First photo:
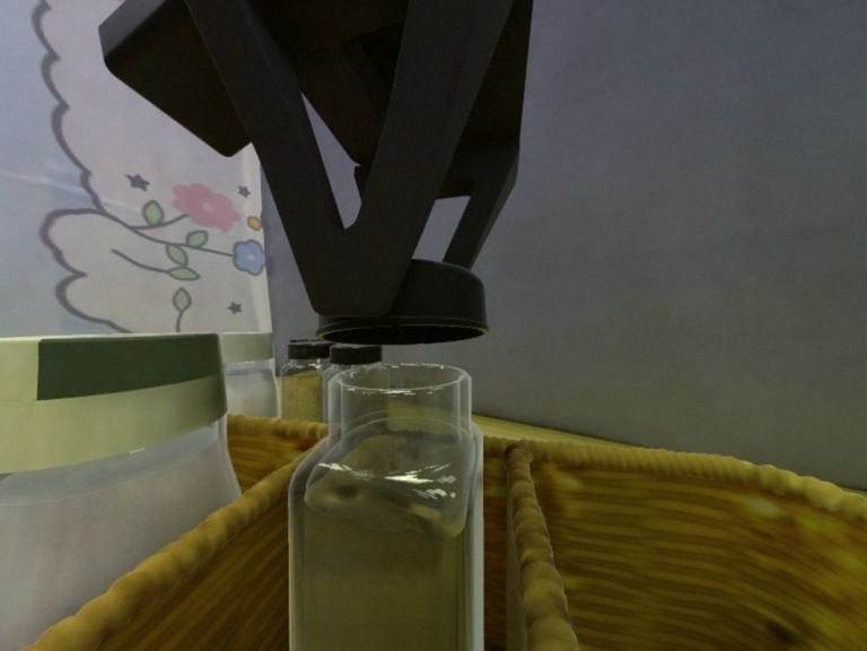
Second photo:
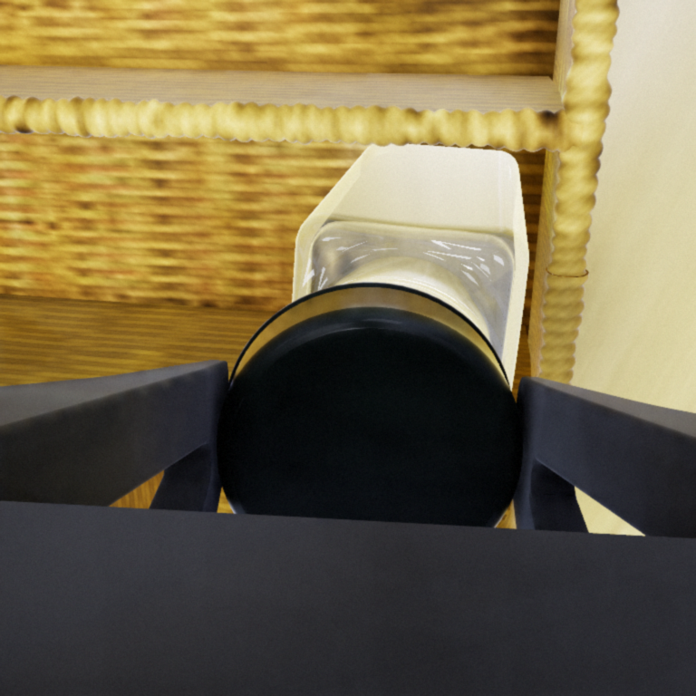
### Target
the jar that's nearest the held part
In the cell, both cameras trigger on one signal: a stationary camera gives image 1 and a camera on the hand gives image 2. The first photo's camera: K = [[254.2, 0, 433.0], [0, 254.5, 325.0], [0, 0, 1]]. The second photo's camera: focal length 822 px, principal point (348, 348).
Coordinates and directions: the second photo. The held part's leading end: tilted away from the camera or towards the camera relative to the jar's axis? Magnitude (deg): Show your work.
If it were straight, the held part would be seen about 29° from end-on
It's seen about 24° from end-on
Its rear end leans 29 - 24 = 5° towards the camera, so its leading end points away from the camera
Final answer: Away, 5°
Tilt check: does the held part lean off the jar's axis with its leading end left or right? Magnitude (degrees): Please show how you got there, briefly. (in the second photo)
Leading end at (368, 420)
10 mm back along its center line: (369, 449)
If it were straight, that would be at (358, 453)
The difference has a component of 9.4 px right
At about 7.12 px/mm, that's 9.4 / 7.12 = 1.3 mm
Its rear end leans asin(1.3 / 10) = 7° that way, so its leading end points left
Final answer: Left, 7°
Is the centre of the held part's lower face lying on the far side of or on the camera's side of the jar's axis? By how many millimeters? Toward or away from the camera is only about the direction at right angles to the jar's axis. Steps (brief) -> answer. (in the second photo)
The second photo: leading end at (368, 420), jar at (389, 382)
The first photo: leading end at (406, 338), jar at (402, 373)
Let g be the gap along the axis, d the offset away from the second photo's camera, and s the offset to the right in the second photo
s ≈ -1.6 mm
In the second photo it looks 6.4 mm out along the axis: 0.44 g + 0.9 d + 0.01 s = 6.4
In the first photo it looks 9.2 mm out along the axis: 0.98 g - 0.1 d + 0.16 s = 9.2
Solving: g = 9.9 mm, d = 2.3 mm
Final answer: Far side, 2.3 mm
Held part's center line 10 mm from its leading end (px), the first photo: (405, 301)
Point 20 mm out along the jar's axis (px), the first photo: (401, 300)
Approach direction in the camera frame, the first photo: [0.00, 1.00, 0.01]
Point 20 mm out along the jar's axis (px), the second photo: (372, 443)
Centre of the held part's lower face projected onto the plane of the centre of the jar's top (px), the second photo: (377, 391)
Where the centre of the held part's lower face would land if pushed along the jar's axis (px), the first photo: (406, 375)
